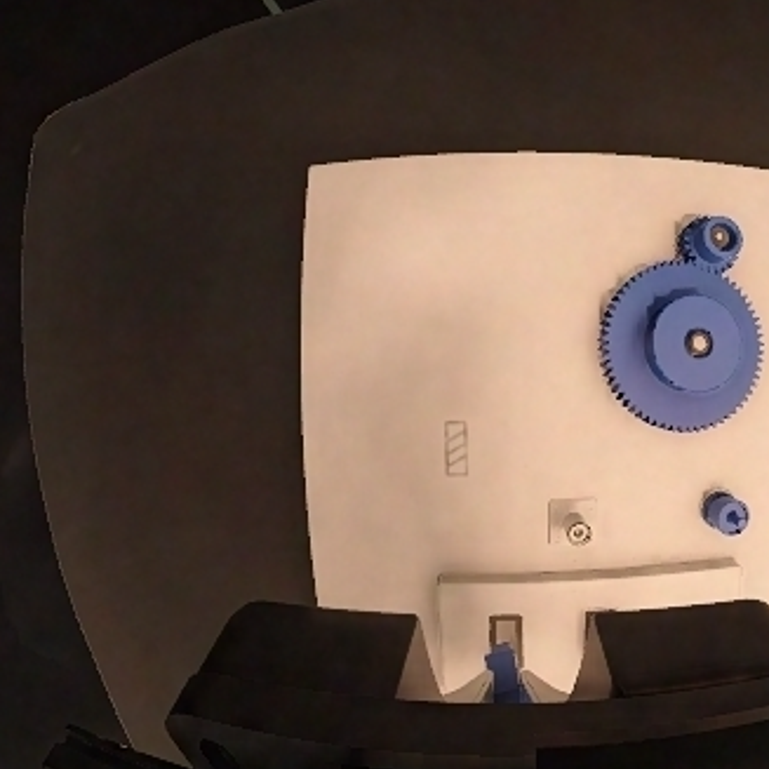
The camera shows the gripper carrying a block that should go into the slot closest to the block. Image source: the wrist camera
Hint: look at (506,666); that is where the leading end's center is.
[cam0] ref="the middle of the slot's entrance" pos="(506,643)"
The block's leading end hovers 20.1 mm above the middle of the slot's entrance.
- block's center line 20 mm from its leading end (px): (507,694)
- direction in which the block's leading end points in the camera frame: [-0.02, 0.04, 1.00]
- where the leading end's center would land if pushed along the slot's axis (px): (506,639)

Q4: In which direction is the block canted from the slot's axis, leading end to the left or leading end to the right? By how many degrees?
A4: 0°

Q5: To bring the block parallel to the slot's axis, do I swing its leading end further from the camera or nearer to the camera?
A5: nearer

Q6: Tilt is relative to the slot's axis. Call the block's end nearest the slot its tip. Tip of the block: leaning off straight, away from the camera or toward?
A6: Away

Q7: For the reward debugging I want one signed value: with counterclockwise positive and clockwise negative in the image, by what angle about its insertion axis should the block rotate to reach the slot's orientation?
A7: -13°

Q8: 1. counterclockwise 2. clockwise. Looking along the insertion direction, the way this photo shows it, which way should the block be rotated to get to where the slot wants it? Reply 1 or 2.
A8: 2

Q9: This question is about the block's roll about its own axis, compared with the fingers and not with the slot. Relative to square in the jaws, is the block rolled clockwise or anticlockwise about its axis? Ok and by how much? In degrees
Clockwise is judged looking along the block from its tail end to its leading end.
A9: anticlockwise, 14°

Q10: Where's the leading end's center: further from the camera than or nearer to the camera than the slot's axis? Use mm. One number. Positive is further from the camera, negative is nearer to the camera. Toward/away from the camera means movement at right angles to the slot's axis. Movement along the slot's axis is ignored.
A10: -1.7

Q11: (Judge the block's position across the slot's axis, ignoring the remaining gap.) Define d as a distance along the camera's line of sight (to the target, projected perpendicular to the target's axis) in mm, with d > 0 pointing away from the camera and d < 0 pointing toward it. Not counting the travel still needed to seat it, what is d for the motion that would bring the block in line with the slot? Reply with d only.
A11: 1.7

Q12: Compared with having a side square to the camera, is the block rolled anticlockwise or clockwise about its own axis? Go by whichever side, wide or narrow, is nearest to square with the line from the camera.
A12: anticlockwise
